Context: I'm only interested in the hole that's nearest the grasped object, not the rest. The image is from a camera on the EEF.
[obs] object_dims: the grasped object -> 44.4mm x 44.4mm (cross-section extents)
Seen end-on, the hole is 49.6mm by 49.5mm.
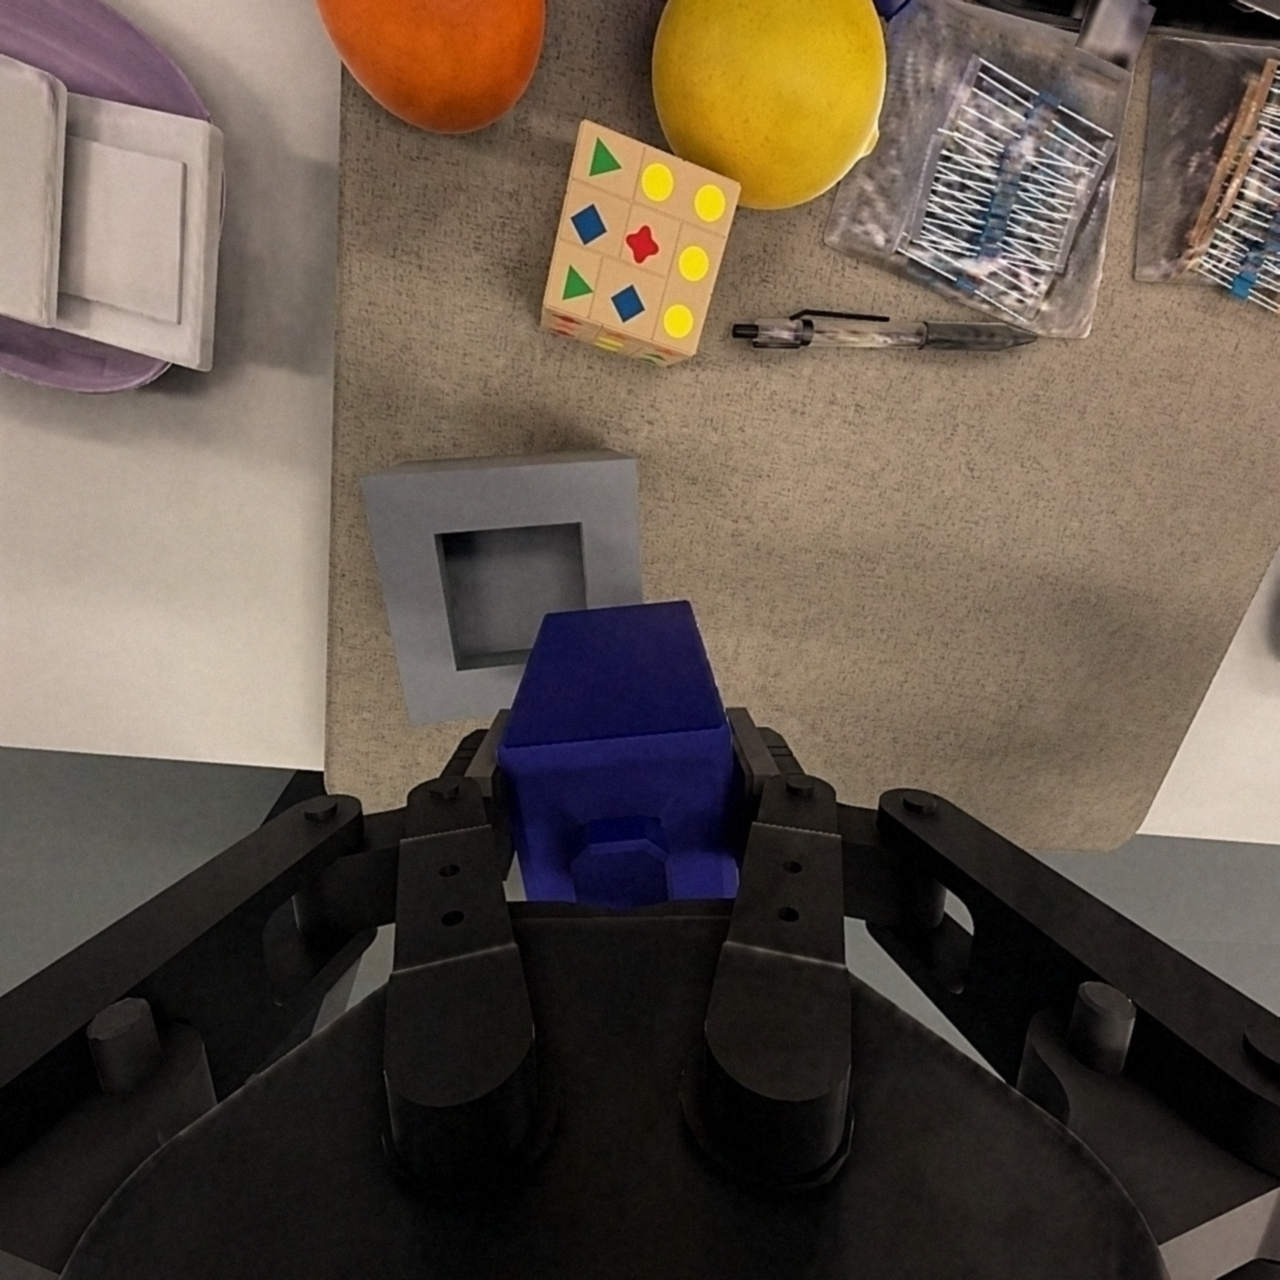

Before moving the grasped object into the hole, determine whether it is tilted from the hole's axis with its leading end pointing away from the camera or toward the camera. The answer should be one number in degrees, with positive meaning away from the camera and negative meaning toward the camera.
-1
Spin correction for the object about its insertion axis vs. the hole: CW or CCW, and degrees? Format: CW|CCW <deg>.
CW 2
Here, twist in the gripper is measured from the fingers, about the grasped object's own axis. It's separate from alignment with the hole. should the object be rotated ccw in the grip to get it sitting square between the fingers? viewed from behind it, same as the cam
no
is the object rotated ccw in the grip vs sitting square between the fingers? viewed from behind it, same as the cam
yes
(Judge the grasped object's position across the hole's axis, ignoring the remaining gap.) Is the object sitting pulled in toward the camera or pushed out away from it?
Pushed out away from the camera, 20.0 mm.
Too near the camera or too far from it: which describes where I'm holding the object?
Too far from it.
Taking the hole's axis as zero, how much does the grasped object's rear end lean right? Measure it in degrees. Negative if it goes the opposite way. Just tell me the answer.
-8
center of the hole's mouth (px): (517, 598)
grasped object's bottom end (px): (624, 672)
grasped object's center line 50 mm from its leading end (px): (624, 758)
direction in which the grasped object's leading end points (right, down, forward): [-0.02, -0.36, 0.93]
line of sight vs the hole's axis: 16 degrees
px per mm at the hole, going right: 2.9
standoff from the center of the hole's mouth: 34.7 mm
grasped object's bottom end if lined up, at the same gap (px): (515, 629)
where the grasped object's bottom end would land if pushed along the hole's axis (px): (610, 636)
